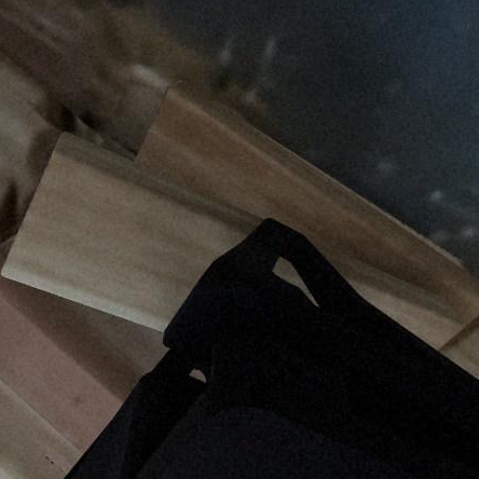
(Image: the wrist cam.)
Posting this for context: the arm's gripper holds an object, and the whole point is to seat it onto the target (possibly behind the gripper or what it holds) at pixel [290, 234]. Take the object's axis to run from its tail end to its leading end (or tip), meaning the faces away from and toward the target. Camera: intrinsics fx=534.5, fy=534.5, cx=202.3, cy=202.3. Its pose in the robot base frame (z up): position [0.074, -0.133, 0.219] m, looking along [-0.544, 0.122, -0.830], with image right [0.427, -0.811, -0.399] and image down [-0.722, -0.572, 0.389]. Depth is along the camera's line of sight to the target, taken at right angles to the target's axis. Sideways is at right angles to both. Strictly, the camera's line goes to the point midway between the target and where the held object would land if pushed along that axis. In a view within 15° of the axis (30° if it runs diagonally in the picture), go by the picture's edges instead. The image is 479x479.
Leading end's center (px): [241, 275]
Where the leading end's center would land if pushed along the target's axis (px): [275, 225]
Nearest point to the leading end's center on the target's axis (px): [259, 286]

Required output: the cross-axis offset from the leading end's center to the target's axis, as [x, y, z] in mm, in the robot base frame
[0.5, -7.1, 0.0]

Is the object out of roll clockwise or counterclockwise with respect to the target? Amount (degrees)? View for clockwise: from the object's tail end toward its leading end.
2° clockwise

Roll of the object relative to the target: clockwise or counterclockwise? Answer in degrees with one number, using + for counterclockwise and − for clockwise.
-2

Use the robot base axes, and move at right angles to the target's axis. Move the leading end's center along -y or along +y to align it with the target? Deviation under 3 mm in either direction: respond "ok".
-y

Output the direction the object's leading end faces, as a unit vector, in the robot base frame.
[-0.11, 0.44, -0.89]

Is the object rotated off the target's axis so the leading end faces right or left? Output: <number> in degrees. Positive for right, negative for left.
-27

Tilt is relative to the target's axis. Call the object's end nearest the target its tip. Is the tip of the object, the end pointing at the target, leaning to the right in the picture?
No
